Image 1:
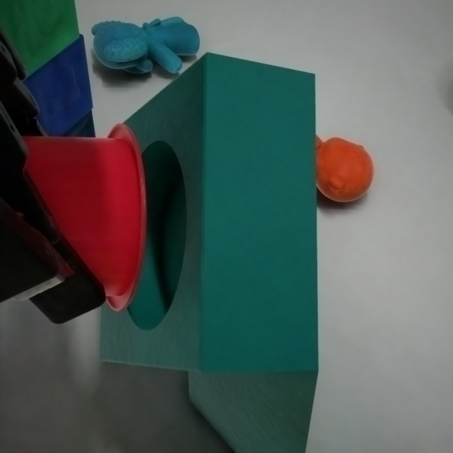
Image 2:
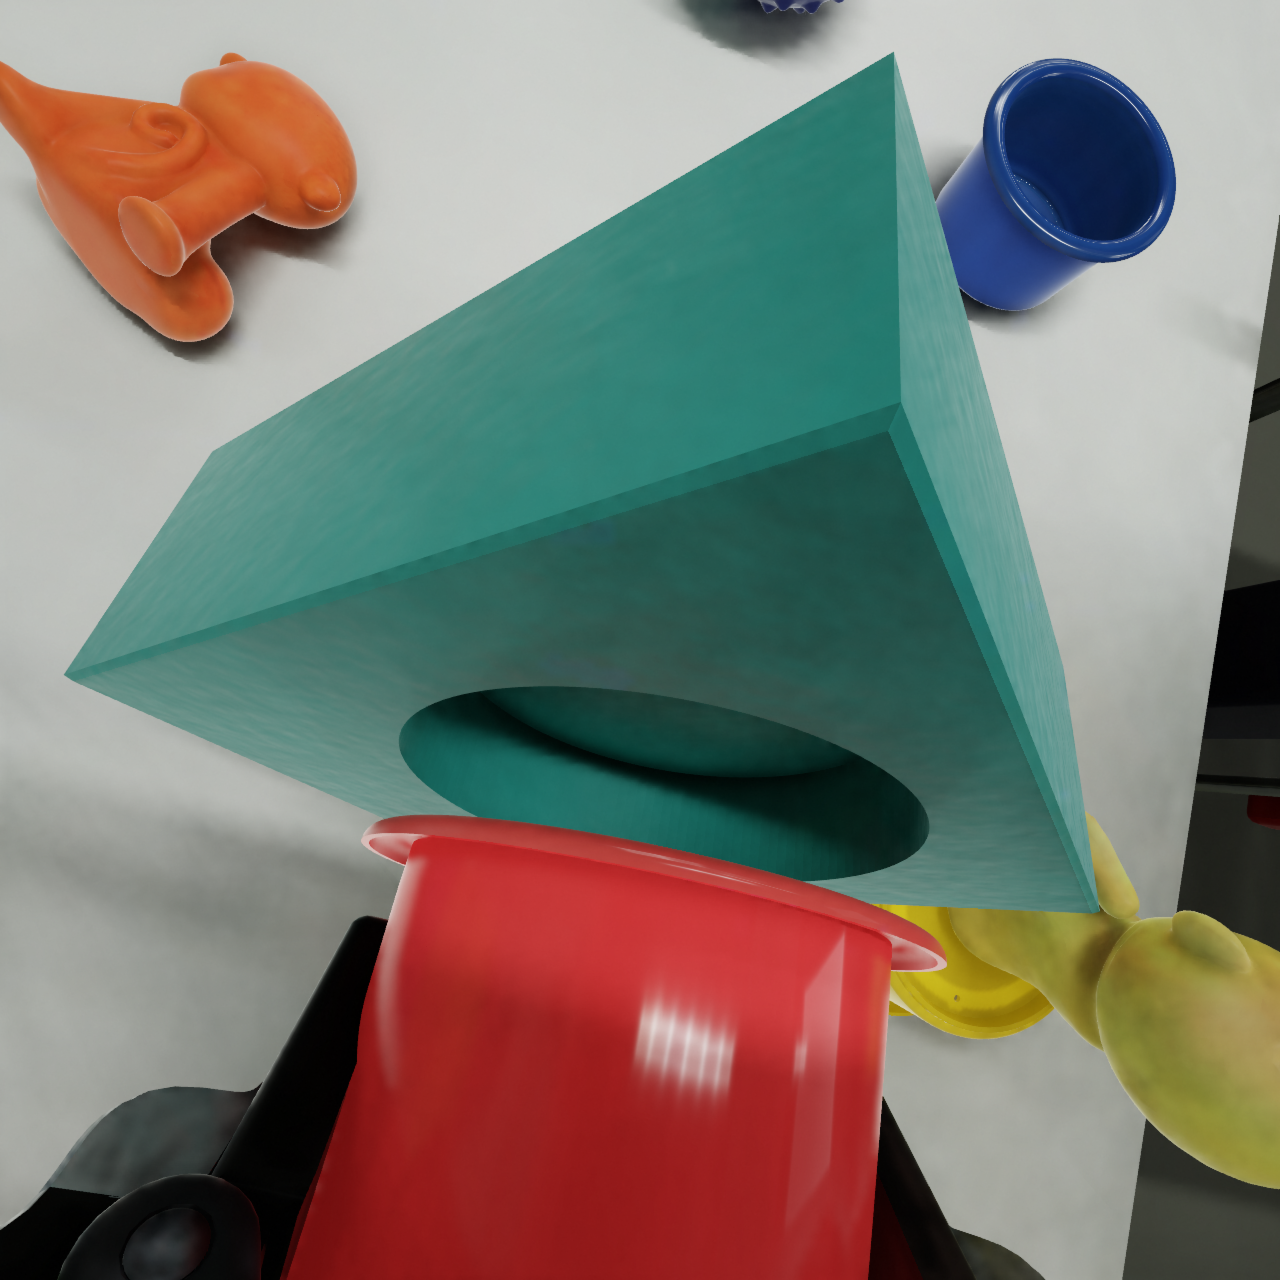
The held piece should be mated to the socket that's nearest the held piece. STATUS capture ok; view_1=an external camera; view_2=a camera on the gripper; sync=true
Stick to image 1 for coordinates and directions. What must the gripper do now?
Swing the held piece's rear end 3.8 deg up in the image and 3.5 deg closer to the camera, pivoting on its leading end. Shift the held piece 6 mm down in the image and 4 mm farther from the camera. Then guide it straight in.
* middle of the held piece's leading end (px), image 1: [122, 217]
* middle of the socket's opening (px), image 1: [149, 235]
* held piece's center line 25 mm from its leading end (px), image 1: [55, 216]
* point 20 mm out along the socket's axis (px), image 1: [99, 231]
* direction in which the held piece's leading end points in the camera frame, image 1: [0.92, 0.01, 0.38]
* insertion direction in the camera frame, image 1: [0.90, 0.08, 0.44]
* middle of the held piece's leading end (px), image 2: [647, 888]
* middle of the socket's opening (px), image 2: [653, 809]
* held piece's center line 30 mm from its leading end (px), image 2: [594, 1170]
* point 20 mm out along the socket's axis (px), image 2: [629, 957]
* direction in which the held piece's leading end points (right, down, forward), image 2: [0.20, -0.88, 0.43]
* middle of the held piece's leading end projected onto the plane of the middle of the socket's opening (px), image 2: [662, 795]
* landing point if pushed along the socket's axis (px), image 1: [153, 220]

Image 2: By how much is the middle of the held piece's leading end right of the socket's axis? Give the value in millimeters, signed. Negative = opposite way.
1

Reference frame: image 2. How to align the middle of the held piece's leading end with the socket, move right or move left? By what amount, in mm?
left, 1 mm
